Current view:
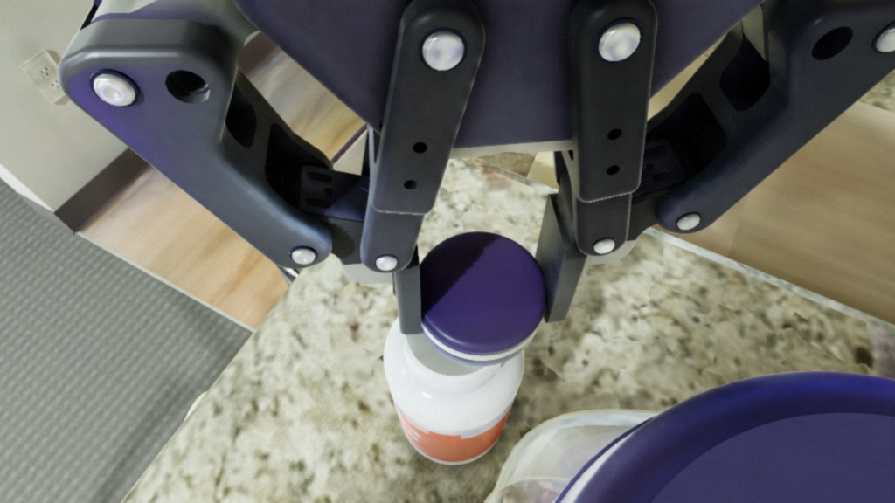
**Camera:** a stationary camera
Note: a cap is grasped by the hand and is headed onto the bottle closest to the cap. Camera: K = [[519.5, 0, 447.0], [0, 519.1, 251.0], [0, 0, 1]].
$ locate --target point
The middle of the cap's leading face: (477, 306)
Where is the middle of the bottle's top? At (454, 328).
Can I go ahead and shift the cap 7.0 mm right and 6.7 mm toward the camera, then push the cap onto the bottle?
No. That move goes the wrong way. Shift the cap 7.0 mm left and 6.7 mm toward the camera. Then slide it straight on.
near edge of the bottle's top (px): (450, 381)
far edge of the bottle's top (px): (457, 281)
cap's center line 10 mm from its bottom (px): (480, 292)
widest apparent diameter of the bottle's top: 107 px
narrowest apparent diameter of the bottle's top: 99 px
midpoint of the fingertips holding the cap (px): (478, 302)
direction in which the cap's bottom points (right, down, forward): [-0.02, 0.51, 0.86]
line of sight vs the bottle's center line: 23 degrees
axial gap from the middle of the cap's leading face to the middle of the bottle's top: 3.3 mm
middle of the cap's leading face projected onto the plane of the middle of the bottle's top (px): (477, 310)
